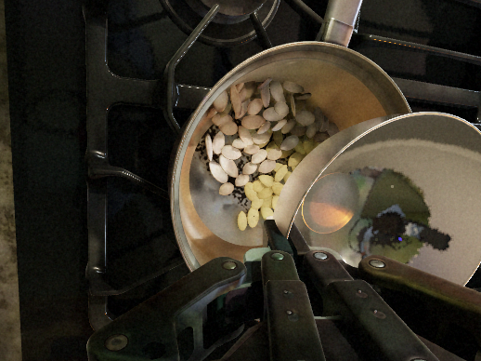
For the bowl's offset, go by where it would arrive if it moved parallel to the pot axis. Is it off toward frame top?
No

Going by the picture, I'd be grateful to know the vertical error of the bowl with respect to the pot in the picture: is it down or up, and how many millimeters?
Down, 1.5 mm

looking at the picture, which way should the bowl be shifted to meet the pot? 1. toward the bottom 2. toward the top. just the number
2

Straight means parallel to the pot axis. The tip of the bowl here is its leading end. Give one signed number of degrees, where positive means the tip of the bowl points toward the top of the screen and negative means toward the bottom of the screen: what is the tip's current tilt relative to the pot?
8

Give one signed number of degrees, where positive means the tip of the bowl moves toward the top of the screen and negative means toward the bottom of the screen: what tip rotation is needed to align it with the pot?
-8

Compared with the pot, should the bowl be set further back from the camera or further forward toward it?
Further forward
